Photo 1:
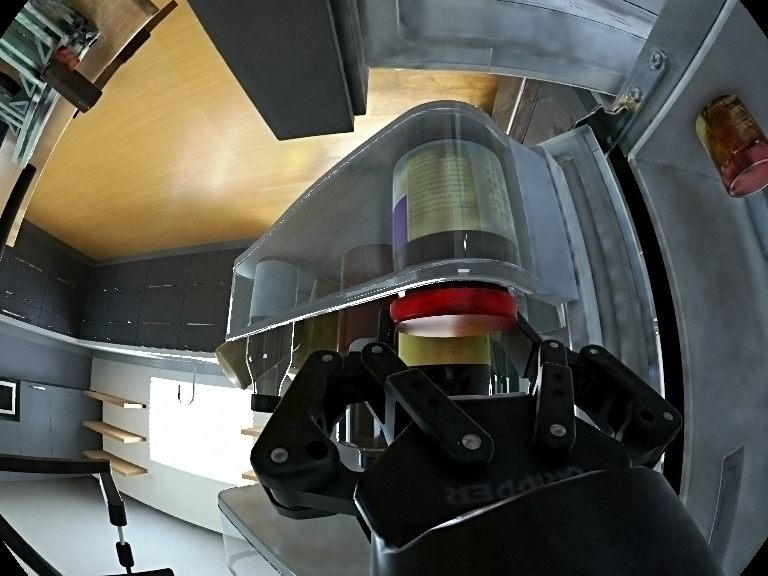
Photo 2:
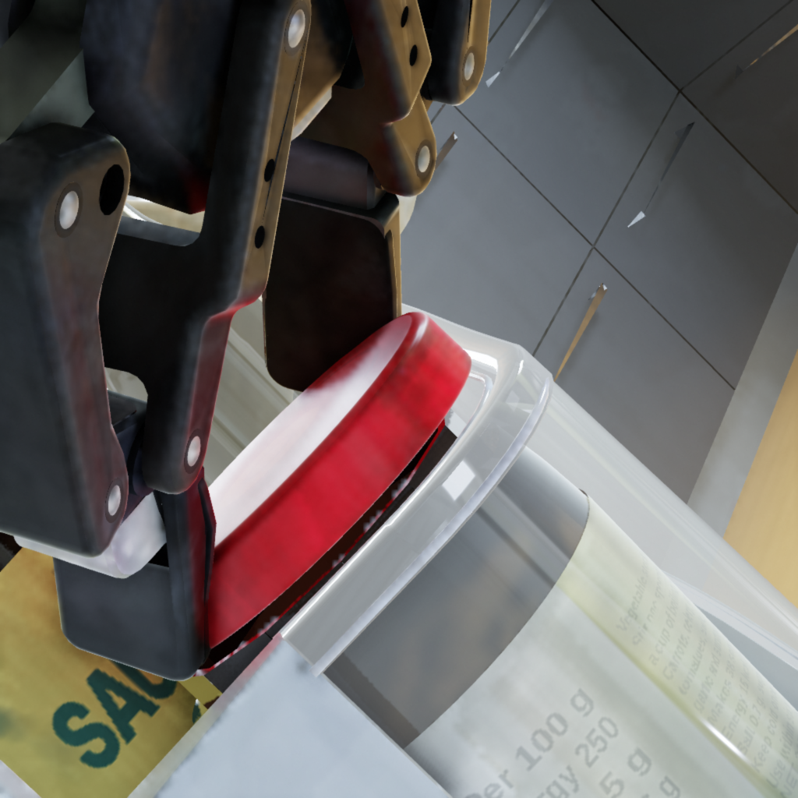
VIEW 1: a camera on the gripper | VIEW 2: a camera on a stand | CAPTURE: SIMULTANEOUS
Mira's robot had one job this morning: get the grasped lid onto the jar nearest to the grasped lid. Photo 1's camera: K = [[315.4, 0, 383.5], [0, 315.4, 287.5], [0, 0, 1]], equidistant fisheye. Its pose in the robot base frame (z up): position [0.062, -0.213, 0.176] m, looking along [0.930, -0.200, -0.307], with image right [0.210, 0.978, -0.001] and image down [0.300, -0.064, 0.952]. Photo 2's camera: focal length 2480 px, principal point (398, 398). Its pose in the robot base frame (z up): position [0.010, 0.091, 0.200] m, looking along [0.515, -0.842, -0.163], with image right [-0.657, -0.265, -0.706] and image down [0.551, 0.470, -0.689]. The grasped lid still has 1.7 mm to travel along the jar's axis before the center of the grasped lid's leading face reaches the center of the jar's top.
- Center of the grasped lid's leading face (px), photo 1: (453, 306)
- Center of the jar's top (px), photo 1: (458, 304)
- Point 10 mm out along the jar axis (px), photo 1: (460, 323)
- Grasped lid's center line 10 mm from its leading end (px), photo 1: (453, 326)
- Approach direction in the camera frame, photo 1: [0.00, -0.95, 0.31]
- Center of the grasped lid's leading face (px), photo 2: (320, 508)
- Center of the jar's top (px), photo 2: (309, 537)
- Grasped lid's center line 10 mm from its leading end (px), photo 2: (273, 462)
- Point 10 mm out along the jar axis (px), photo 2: (261, 491)
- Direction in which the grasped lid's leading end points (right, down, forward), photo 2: [0.70, 0.70, 0.15]
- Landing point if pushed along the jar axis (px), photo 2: (328, 515)
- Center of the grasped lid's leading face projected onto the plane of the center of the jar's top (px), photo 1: (453, 303)

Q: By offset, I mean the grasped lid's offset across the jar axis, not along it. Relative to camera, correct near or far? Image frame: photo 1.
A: Far

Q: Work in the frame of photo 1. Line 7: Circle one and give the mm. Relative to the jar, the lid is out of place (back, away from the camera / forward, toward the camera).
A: Forward, toward the camera, 3 mm

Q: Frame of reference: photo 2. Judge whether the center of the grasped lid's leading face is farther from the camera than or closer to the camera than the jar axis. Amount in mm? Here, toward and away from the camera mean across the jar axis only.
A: 1 mm farther
